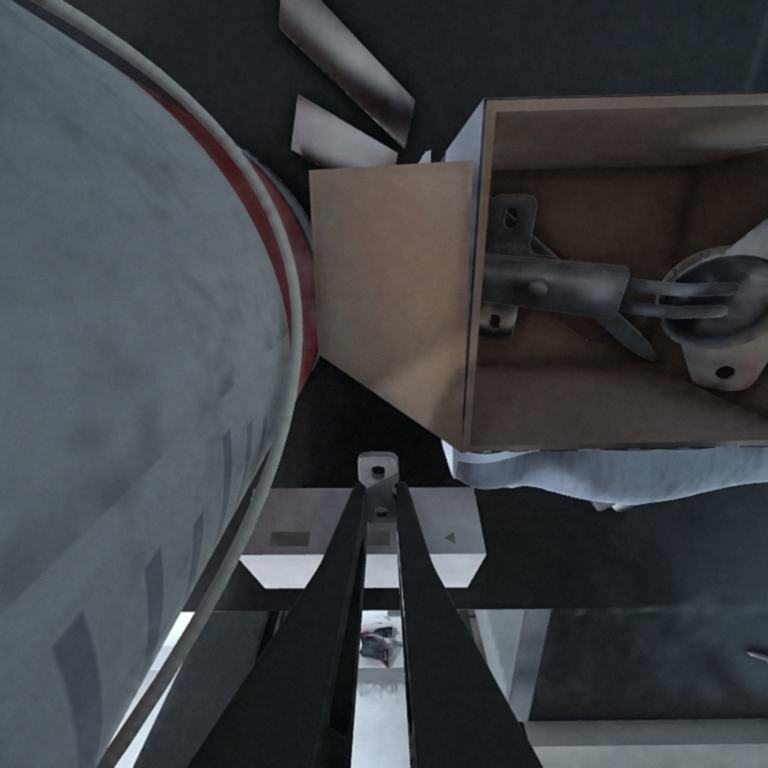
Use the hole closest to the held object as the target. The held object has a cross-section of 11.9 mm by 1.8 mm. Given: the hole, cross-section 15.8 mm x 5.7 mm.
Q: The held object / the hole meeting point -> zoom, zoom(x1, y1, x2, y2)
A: zoom(260, 420, 440, 600)
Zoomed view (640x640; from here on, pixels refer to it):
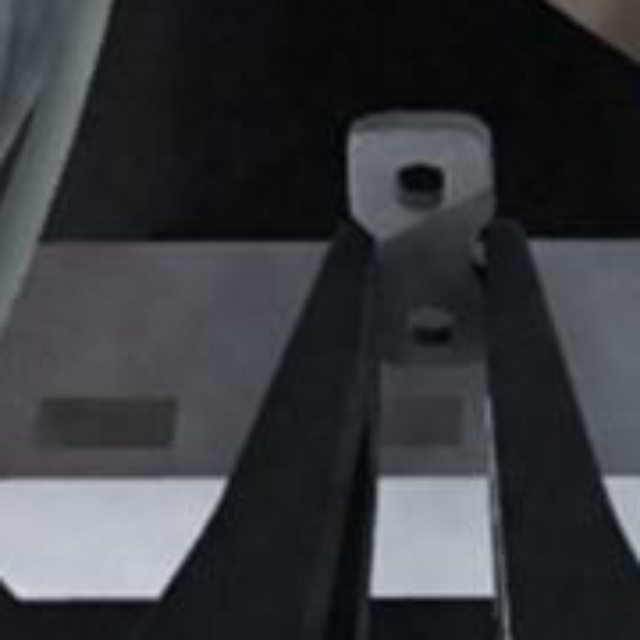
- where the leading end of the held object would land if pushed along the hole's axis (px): (436, 446)
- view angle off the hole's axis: 20°
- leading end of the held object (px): (433, 360)
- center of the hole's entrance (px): (392, 420)
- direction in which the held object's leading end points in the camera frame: [0.03, 0.74, 0.68]

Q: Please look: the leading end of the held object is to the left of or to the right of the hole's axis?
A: right

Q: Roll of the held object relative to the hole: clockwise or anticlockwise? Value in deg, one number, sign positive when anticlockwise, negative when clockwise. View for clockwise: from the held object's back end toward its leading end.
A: -1
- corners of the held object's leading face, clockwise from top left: (381, 351), (486, 351), (486, 368), (380, 369)

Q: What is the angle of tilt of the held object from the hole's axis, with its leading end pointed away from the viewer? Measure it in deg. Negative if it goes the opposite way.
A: -4

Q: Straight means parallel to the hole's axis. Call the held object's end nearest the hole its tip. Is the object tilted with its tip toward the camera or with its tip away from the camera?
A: It's tilted 4° with its tip toward the camera.
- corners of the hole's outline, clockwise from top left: (324, 396), (462, 395), (463, 446), (321, 447)

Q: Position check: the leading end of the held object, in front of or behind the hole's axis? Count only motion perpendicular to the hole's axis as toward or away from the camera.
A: in front

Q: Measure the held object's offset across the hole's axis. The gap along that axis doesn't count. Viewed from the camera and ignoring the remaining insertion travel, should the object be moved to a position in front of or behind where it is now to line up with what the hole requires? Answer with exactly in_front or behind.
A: behind
